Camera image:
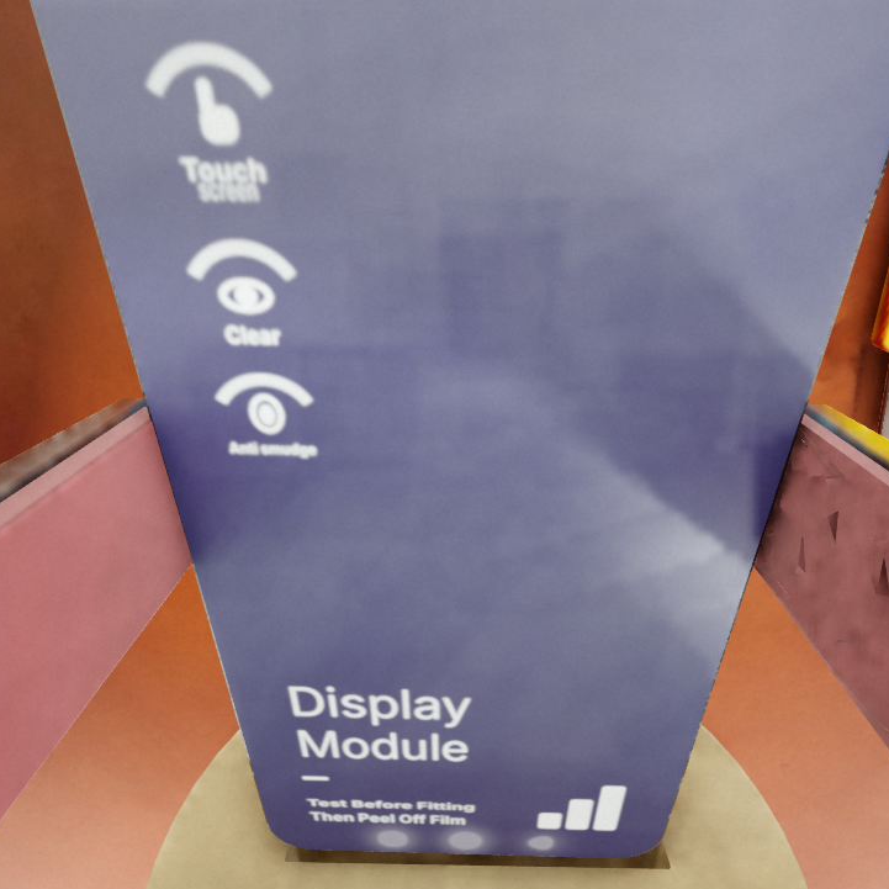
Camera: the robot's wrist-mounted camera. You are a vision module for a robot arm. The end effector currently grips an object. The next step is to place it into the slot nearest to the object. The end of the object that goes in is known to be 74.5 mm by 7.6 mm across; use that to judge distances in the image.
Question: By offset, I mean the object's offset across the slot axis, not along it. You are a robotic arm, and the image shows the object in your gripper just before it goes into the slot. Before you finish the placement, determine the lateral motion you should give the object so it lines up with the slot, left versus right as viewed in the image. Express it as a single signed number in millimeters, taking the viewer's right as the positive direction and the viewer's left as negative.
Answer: +3 mm
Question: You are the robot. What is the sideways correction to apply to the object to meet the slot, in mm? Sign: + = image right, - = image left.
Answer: +3 mm
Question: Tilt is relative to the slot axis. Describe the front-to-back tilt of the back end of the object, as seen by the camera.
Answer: Leaning toward the camera
